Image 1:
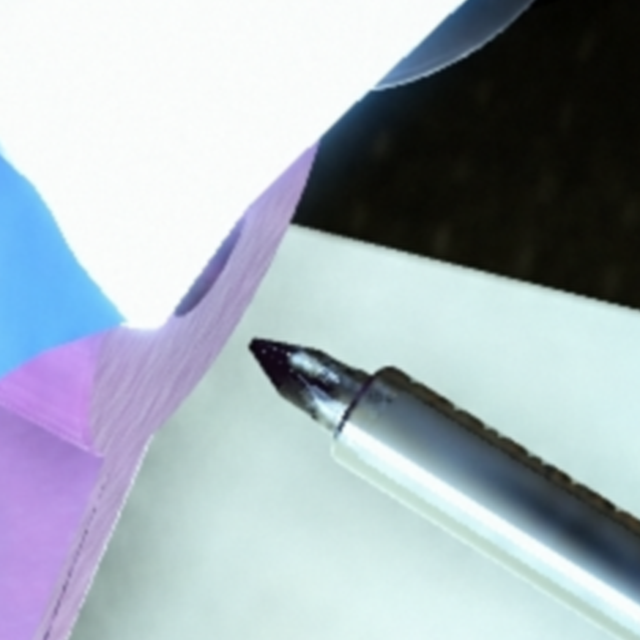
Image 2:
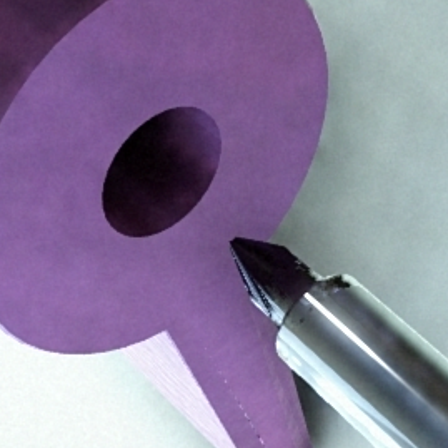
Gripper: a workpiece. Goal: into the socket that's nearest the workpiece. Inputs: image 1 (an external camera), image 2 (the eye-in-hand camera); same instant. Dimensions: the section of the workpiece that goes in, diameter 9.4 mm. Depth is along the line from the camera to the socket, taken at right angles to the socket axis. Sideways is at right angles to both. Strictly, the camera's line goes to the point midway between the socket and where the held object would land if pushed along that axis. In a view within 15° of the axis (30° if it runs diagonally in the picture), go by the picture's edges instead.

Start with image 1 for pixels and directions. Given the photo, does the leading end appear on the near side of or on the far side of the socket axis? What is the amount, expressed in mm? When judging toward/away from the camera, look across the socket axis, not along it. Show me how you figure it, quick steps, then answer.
Image 1: leading end at [251, 342], socket at [212, 245]
Image 2: leading end at [232, 241], socket at [163, 173]
Let g be the gap along the axis, d the offset away from image 1's camera, and s the offset downward in image 1
s ≈ 5.8 mm
In image 1 it looks 6.7 mm out along the axis: 0.96 g + 0.27 d = 6.7
In image 2 it looks 0.8 mm across the axis (down is positive): -0.79 d + 0.62 s = 0.8
Solving: g = 6.0 mm, d = 3.5 mm
Final answer: 3.5 mm to the far side
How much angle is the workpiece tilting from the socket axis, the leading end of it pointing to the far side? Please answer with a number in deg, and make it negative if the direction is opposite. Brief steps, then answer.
Leading end at [251, 342]
30 mm back along its center line: [547, 527]
If it were straight, that would be at [560, 501]
The difference has a component of 1.4 px to the far side
At about 2.22 px/mm, that's 1.4 / 2.22 = 0.6 mm
Its back end leans asin(0.6 / 30) = 1° that way, so its leading end points to the near side
Final answer: -1
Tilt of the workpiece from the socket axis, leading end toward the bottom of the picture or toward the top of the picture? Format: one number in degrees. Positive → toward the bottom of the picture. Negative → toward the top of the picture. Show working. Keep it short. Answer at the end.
Leading end at [251, 342]
30 mm back along its center line: [547, 527]
If it were straight, that would be at [560, 501]
The difference has a component of 29.7 px toward the bottom of the picture
At about 11.97 px/mm, that's 29.7 / 11.97 = 2.5 mm
Its back end leans asin(2.5 / 30) = 5° that way, so its leading end points toward the top of the picture
Final answer: -5
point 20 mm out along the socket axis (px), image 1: [417, 350]
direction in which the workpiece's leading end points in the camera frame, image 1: [-0.82, -0.53, 0.22]
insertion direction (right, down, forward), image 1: [-0.86, -0.45, 0.24]
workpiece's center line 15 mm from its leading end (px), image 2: [343, 341]
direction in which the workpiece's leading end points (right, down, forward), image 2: [-0.62, -0.60, 0.50]
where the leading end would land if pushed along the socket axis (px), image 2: [193, 209]
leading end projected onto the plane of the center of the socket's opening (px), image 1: [191, 311]
